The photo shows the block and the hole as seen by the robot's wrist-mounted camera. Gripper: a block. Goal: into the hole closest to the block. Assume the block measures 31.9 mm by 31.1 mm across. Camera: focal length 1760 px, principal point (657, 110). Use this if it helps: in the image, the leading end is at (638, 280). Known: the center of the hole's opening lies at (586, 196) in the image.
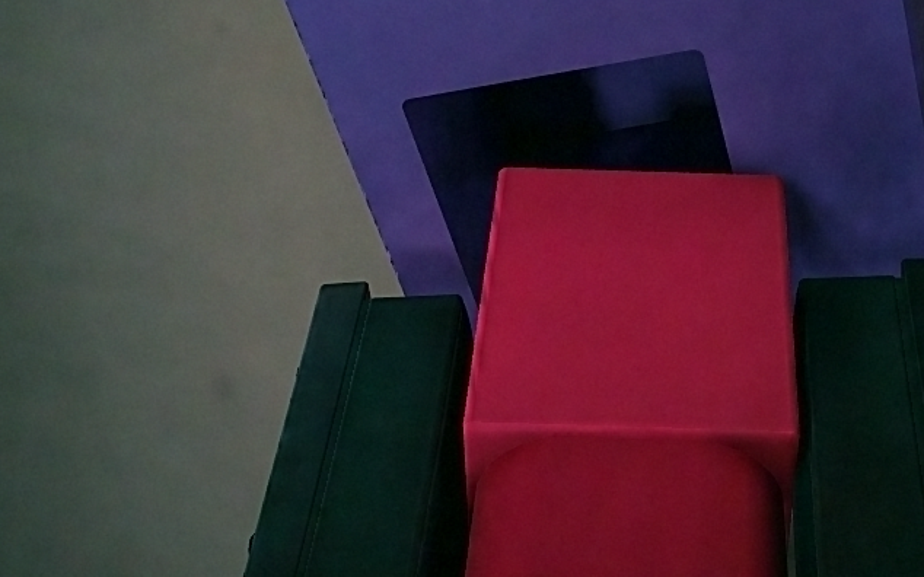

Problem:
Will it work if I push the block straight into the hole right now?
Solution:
Not yet. Turn the block 14 degrees counterclockwise, as seen from its rear end. Move the block 6.3 mm left and 11.5 mm toward the camera. Then guide it straight in.
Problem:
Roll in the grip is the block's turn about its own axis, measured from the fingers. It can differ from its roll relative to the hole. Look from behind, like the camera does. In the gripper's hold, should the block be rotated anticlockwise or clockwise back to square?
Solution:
It should be rotated anticlockwise by 5 degrees.
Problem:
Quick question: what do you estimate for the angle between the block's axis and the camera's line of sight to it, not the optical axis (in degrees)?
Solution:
41 degrees
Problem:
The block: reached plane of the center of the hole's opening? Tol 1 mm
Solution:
yes
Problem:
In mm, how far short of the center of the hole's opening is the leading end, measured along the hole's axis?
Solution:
0.5 mm
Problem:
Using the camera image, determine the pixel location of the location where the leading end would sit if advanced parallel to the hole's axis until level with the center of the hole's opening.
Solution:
(638, 277)
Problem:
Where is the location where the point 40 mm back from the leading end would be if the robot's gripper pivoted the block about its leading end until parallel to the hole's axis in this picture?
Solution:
(628, 558)
